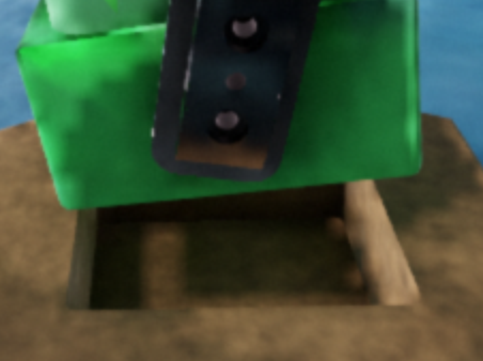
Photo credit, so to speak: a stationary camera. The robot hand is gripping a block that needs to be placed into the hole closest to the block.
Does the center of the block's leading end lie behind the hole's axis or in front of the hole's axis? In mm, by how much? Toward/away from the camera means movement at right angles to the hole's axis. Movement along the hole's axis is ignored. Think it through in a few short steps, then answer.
Lower end at (229, 108), hole at (228, 205)
Gap along the axis ≈ 21.6 mm
Pushed straight in, it lands at (228, 188)
Its miss has a component of 17.7 px away from the viewer
Scale that way ≈ 2.62 px/mm
Offset = 17.7 / 2.62 = 6.8 mm
Answer: behind, 6.8 mm
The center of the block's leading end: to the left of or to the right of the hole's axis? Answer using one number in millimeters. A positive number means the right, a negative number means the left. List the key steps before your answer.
Lower end at (229, 108), hole at (228, 205)
Gap along the axis ≈ 21.6 mm
Pushed straight in, it lands at (228, 188)
Its miss has a component of 0.3 px to the left
Scale that way ≈ 4.36 px/mm
Offset = 0.3 / 4.36 = 0.1 mm
Answer: -0.1
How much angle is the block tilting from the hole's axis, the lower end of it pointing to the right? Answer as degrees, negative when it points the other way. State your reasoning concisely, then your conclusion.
Lower end at (229, 108)
10 mm back along its center line: (223, 69)
If it were straight, that would be at (229, 68)
The difference has a component of 6.2 px to the left
At about 4.72 px/mm, that's 6.2 / 4.72 = 1.3 mm
Its rear end leans asin(1.3 / 10) = 7° that way, so its lower end points to the right
Answer: 7
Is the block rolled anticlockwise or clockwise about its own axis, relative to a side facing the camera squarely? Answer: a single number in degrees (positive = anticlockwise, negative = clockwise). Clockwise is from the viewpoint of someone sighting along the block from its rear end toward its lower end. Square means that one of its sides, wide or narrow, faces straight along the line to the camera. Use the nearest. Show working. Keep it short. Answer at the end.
Across its lower end, its midline runs from (80, 126) to (387, 89)
Square to the camera, that would run from (80, 130) to (385, 86)
So it's rolled about 3° clockwise
Answer: -3
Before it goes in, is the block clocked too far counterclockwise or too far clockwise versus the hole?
clockwise
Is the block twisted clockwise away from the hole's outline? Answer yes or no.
Yes
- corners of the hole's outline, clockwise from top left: (89, 136), (351, 128), (424, 304), (61, 311)
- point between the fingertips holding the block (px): (209, 67)
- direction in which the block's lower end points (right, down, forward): [0.18, 0.85, 0.50]
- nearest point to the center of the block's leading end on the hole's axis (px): (229, 124)
